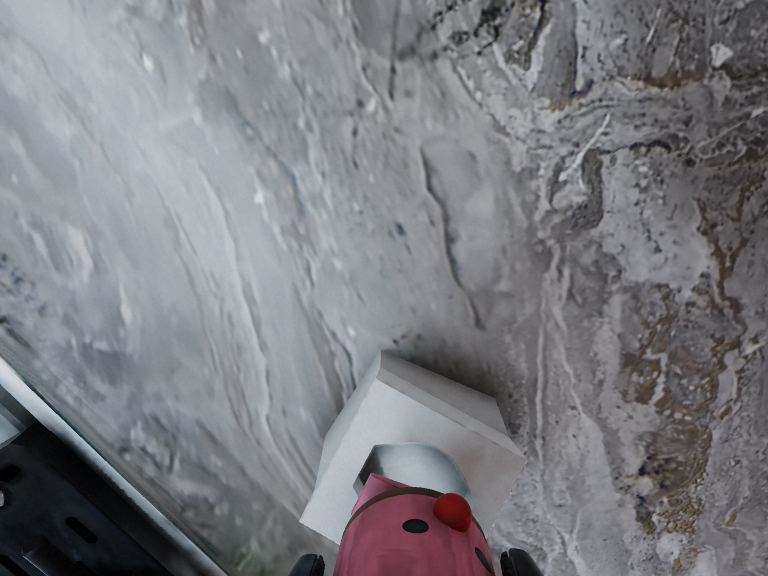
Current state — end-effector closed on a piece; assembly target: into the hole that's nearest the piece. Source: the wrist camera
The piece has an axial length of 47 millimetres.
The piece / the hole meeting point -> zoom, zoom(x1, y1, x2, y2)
zoom(280, 326, 530, 576)
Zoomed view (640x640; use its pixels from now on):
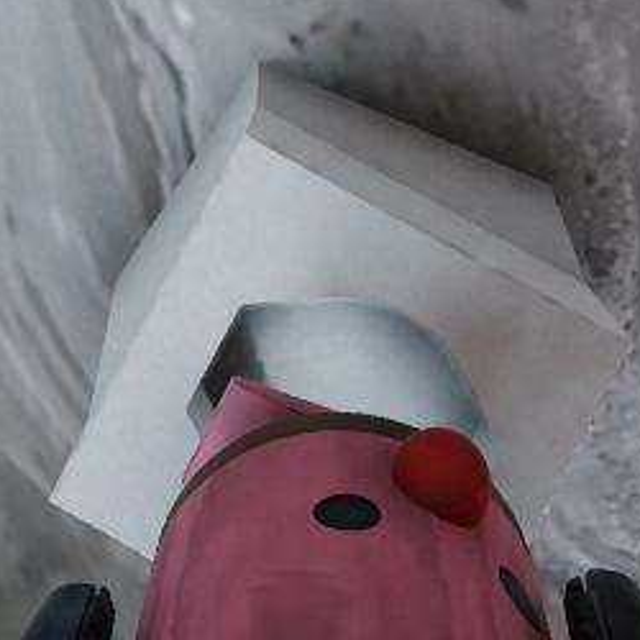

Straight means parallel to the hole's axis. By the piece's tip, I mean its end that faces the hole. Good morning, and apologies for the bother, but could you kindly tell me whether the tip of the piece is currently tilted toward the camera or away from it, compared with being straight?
Toward

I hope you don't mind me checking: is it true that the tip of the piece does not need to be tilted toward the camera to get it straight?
Yes

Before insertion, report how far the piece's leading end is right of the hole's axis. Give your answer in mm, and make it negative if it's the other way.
-0.5

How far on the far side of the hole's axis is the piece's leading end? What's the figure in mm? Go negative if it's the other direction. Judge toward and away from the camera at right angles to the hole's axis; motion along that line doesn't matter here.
+0.3

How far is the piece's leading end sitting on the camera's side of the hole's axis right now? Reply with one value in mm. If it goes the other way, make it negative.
-0.3

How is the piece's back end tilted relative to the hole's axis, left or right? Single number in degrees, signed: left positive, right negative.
+1

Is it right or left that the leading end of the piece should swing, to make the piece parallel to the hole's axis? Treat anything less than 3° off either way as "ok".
ok
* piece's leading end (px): (340, 485)
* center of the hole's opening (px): (342, 429)
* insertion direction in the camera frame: [0.04, 0.05, 1.00]
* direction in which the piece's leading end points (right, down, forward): [0.06, -0.09, 0.99]

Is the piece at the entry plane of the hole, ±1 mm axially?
no
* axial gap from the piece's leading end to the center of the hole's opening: 13.2 mm
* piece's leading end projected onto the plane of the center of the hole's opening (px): (338, 432)
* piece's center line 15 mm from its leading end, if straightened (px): (344, 562)
